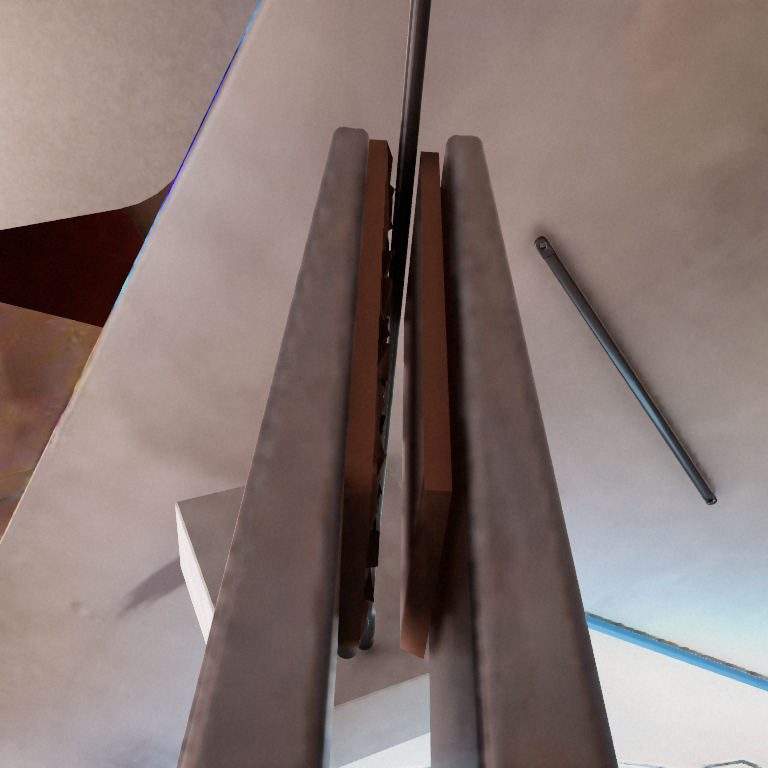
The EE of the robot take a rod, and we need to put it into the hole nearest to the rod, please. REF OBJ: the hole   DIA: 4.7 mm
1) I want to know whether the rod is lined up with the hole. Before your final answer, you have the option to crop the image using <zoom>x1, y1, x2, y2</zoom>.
<zoom>310, 580, 420, 690</zoom>
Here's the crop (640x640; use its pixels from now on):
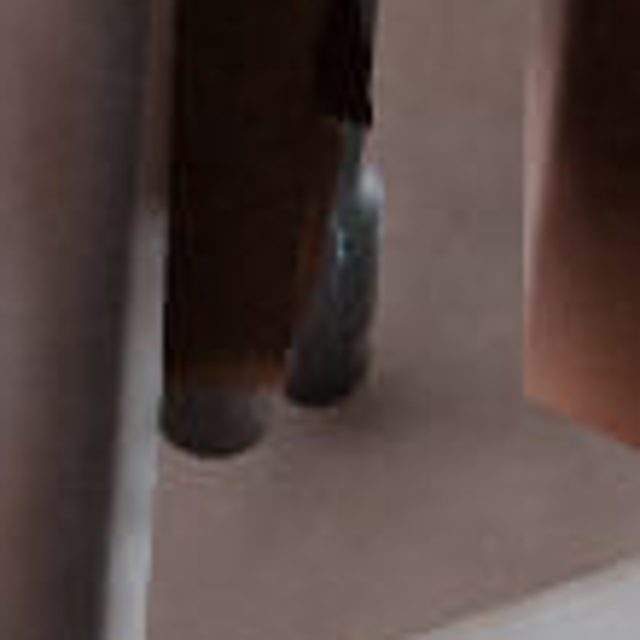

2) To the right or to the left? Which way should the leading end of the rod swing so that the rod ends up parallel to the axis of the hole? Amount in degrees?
Left, 1 degree

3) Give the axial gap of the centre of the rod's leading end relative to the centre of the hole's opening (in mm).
0.0 mm

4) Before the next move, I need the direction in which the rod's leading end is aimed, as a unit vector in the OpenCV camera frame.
[-0.06, 0.69, 0.72]

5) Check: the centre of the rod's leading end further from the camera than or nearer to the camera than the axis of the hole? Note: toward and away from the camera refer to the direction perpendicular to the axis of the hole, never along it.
Further

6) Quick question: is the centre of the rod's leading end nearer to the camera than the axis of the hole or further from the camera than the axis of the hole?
Further

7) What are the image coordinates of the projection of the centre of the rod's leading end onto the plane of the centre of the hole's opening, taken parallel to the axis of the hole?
(313, 376)

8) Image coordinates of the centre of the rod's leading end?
(313, 375)

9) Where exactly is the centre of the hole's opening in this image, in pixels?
(213, 402)

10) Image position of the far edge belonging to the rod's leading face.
(318, 327)

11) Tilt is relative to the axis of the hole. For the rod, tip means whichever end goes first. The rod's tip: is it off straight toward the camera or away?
Away, by 10°.

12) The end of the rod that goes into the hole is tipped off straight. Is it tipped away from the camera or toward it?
away

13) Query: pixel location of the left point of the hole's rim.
(147, 395)

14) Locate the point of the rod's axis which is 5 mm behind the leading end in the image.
(319, 309)

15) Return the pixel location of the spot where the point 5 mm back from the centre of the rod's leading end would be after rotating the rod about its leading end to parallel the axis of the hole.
(323, 288)
